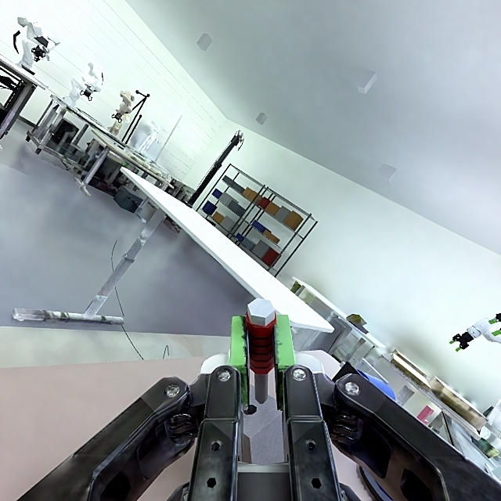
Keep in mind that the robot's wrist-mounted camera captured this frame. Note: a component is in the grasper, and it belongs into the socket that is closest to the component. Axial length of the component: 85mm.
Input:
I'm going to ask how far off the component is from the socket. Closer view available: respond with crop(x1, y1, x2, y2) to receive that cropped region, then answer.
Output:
crop(200, 330, 300, 430)
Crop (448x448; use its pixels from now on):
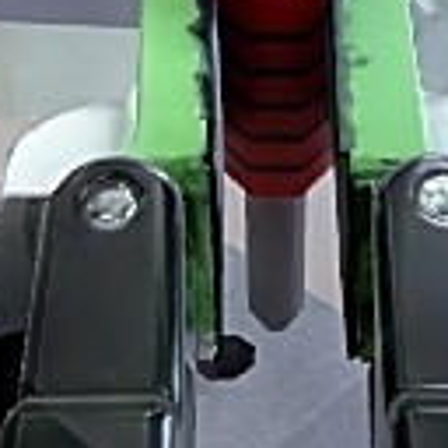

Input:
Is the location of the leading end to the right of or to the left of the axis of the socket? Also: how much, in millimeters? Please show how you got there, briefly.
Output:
Leading end at x=275, y=315, socket at x=223, y=357
Gap along the axis ≈ 7.7 mm
Pushed straight in, it lands at x=279, y=362
Its miss has a component of 55.0 px to the right
Scale that way ≈ 6.82 px/mm
Offset = 55.0 / 6.82 = 8.1 mm
Answer: right, 8.1 mm

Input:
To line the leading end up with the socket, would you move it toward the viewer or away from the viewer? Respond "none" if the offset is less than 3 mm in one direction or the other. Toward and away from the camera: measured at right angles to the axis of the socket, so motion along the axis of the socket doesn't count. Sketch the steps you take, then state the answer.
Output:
Leading end at x=275, y=315, socket at x=223, y=357
Gap along the axis ≈ 7.7 mm
Pushed straight in, it lands at x=279, y=362
Its miss has a component of 11.0 px toward the viewer
Scale that way ≈ 4.85 px/mm
Offset = 11.0 / 4.85 = 2.3 mm
Answer: none

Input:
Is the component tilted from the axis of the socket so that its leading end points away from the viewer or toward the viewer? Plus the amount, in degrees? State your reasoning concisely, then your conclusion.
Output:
If it were straight, the component would be seen about 53° from end-on
It's seen about 28° from end-on
Its tail end leans 53 - 28 = 25° toward the viewer, so its leading end points away from the viewer
Answer: away, 25 degrees
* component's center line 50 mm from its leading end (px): x=275, y=99
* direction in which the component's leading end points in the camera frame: [0.02, 0.82, 0.57]
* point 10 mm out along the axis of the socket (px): x=218, y=295
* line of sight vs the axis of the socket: 52 degrees
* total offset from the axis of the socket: 8.4 mm
